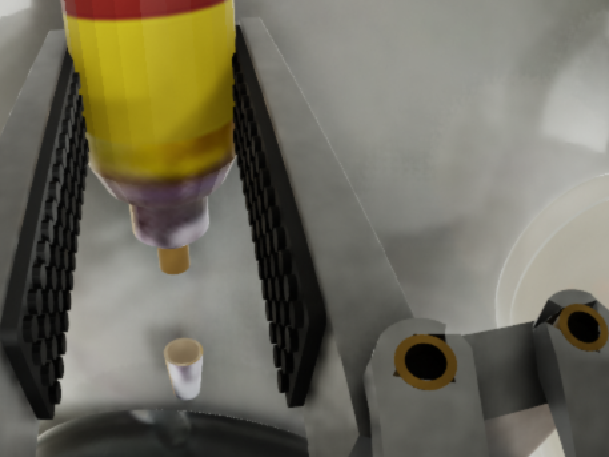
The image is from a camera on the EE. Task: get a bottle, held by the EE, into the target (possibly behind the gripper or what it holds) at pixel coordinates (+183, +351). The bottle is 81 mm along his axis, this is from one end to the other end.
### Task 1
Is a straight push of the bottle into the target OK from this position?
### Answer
Yes. It's lined up and straight, so push it straight in.
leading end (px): [174, 264]
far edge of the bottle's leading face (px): [173, 255]
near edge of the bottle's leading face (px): [175, 274]
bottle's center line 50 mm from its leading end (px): [154, 65]
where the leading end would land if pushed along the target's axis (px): [182, 351]
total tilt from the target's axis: 1 deg
